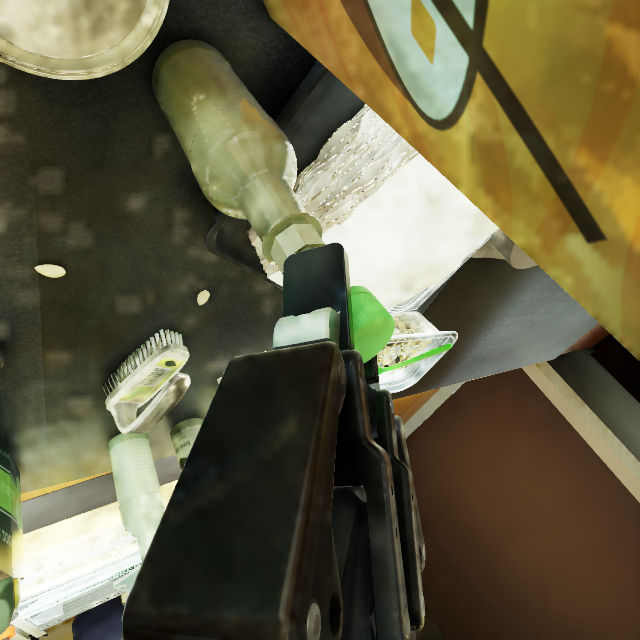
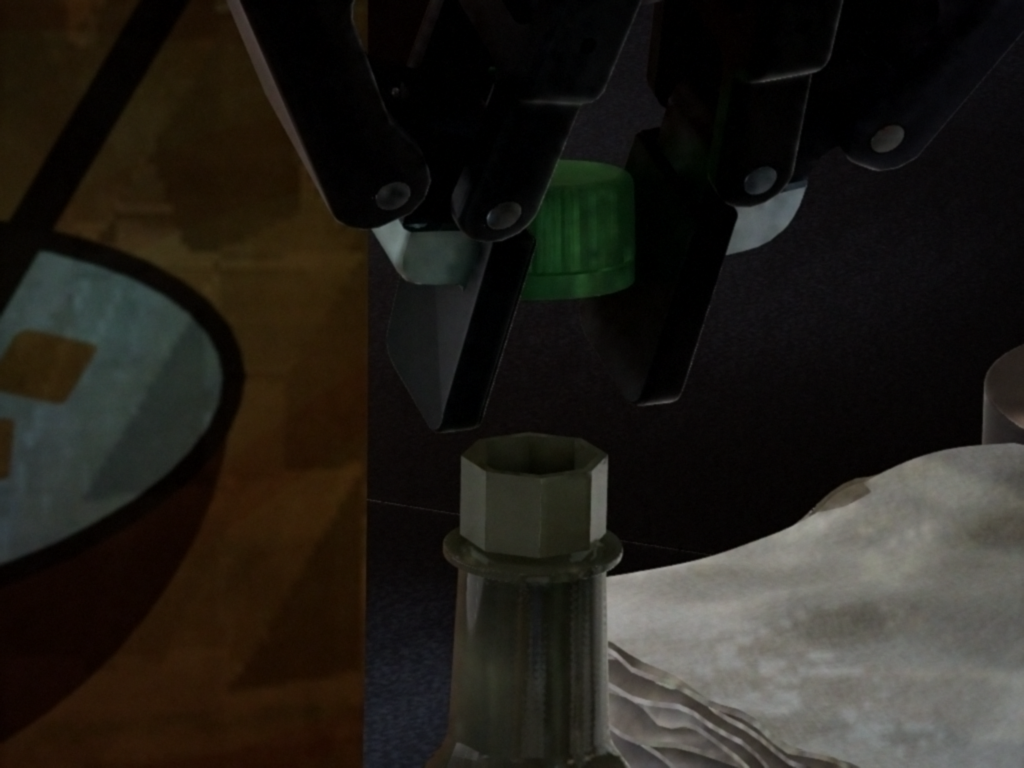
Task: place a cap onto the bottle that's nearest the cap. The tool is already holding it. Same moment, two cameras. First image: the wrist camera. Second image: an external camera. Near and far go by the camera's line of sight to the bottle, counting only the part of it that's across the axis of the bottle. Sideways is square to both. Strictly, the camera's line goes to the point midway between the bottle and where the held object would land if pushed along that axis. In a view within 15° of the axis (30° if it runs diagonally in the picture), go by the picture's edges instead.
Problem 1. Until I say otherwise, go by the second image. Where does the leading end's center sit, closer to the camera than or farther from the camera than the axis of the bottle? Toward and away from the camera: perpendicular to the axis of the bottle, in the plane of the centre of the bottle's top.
Farther
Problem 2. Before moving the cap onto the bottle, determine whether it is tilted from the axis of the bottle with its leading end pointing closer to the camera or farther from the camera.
Closer
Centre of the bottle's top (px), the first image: (307, 264)
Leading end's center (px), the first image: (340, 313)
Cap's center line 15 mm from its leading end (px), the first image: (363, 344)
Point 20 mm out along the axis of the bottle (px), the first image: (331, 301)
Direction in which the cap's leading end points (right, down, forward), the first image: [-0.50, -0.69, 0.53]
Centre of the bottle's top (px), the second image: (534, 454)
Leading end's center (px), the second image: (543, 281)
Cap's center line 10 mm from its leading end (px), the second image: (542, 212)
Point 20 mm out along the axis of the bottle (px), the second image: (537, 322)
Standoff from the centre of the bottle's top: 26 mm
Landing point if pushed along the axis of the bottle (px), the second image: (539, 453)
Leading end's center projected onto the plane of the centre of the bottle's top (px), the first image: (309, 265)
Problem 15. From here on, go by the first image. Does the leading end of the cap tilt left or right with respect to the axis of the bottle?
Left
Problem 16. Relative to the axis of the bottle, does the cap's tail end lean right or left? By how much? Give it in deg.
Right, 5°
